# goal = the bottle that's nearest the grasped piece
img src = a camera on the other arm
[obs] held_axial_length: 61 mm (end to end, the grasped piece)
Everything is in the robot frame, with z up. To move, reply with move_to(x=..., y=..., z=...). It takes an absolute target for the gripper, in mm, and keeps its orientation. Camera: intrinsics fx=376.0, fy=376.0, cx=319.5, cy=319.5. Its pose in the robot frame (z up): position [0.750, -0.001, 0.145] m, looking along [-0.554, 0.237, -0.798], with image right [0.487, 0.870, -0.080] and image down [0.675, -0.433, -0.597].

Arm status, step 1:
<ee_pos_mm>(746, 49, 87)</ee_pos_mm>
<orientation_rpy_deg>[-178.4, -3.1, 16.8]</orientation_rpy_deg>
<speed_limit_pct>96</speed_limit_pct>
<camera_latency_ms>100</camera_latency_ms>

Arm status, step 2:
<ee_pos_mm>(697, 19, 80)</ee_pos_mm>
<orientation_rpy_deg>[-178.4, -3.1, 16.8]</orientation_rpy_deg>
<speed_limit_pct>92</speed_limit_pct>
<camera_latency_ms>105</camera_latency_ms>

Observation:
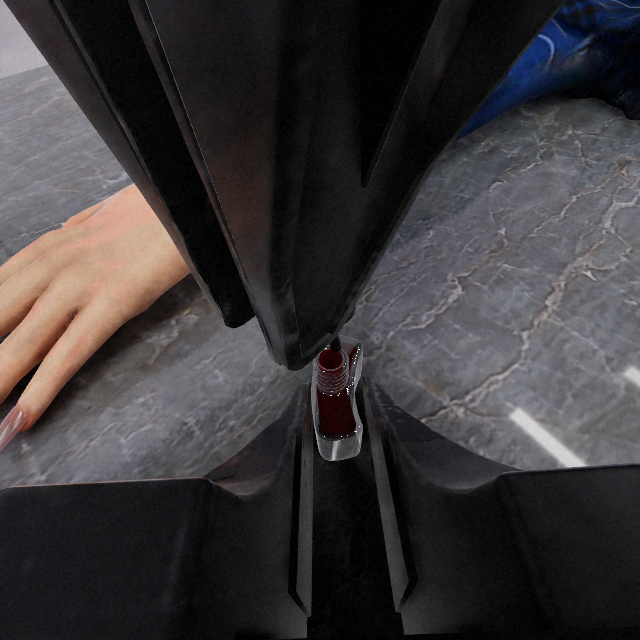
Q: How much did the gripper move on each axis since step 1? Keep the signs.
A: (-49, -30, -7)

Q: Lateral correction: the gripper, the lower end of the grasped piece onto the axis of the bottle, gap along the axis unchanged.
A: move_to(x=698, y=16, z=80)

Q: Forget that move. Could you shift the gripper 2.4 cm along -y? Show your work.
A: Now at (697, 19, 80)
Move by (0, -24, 0)
x: 697 + 0 = 697
y: 19 - 24 = -5
z: 80 + 0 = 80
Final answer: move_to(x=697, y=-5, z=80)

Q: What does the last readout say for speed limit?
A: 92%
